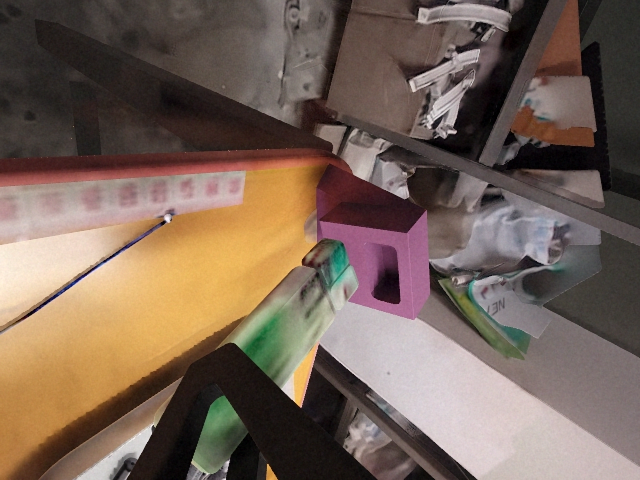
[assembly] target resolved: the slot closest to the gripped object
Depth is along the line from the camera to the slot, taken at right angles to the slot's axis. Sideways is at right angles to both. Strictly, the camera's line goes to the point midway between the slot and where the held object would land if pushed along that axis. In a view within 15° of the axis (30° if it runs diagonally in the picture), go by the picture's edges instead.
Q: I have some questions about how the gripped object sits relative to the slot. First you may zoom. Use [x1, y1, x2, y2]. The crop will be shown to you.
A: [50, 90, 440, 480]
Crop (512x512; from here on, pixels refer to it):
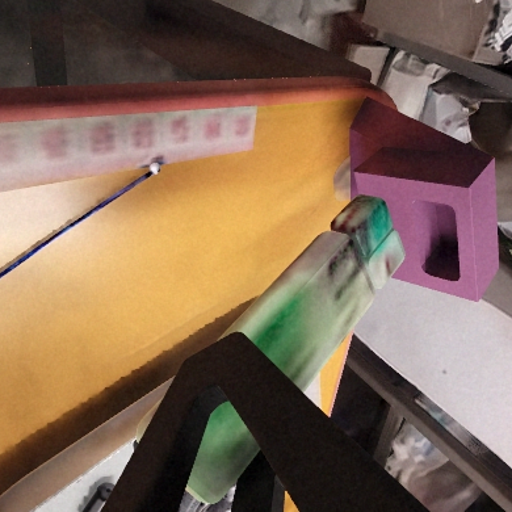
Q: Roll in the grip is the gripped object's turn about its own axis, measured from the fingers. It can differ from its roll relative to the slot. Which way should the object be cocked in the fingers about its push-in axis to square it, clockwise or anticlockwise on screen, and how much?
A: anticlockwise, 3°
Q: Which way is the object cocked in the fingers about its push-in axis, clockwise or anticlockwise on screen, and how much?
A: clockwise, 3°
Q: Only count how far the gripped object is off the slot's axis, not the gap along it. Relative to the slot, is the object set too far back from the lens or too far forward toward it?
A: Too far forward toward the lens, 2 mm.
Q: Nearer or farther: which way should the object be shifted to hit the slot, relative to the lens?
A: Farther
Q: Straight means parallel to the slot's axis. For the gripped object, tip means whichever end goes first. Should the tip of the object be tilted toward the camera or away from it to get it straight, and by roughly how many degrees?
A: Away from the camera, 10°
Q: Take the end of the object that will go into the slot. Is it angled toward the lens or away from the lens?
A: Toward the lens
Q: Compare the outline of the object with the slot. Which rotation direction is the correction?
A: Clockwise
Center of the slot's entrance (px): (436, 242)
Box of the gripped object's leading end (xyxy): [364, 191, 406, 253]
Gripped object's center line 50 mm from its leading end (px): (278, 349)
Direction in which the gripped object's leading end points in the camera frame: [0.58, -0.61, 0.54]
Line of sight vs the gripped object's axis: 57 degrees
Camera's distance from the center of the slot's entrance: 15.3 cm
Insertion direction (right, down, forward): [0.56, -0.48, 0.67]
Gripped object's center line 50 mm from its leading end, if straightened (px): (278, 332)
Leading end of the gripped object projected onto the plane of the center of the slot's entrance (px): (402, 207)
